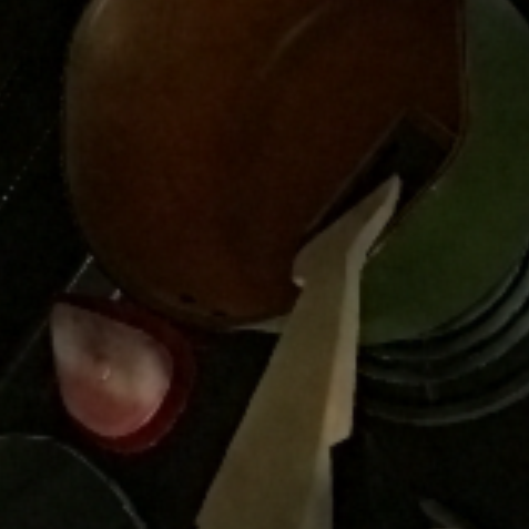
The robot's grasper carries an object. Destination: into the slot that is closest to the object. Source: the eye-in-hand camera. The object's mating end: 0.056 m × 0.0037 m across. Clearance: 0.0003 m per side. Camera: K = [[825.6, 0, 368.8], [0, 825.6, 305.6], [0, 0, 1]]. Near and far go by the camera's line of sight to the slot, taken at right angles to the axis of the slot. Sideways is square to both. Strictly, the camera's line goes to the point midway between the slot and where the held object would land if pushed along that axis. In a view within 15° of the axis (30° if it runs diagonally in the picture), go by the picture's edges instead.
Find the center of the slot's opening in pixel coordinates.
[360, 189]

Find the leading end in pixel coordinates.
[350, 211]

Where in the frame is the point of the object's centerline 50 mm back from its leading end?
[344, 233]

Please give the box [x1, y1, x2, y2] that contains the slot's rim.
[321, 141, 401, 234]

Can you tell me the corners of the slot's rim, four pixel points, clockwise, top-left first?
[393, 141], [401, 147], [328, 234], [321, 229]

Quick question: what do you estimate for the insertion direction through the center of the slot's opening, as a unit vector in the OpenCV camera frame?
[0.11, -0.43, 0.90]

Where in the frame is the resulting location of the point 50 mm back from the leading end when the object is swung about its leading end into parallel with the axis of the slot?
[334, 252]

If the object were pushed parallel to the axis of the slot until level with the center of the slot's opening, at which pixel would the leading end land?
[356, 197]

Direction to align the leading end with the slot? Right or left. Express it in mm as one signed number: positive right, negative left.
0.3

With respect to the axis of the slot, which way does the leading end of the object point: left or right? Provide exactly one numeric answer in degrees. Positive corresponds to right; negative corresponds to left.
-1

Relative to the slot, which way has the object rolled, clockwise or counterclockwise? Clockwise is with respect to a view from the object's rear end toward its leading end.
clockwise

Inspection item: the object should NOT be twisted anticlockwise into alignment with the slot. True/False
False

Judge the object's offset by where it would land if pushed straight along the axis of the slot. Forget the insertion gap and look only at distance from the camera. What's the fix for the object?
Move it toward the camera.

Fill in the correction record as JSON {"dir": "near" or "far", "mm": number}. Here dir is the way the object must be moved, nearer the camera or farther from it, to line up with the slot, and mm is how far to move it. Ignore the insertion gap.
{"dir": "near", "mm": 4.6}

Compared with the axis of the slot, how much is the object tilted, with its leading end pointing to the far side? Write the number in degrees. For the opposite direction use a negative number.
10

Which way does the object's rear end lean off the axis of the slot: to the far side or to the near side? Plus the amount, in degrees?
near side, 10°
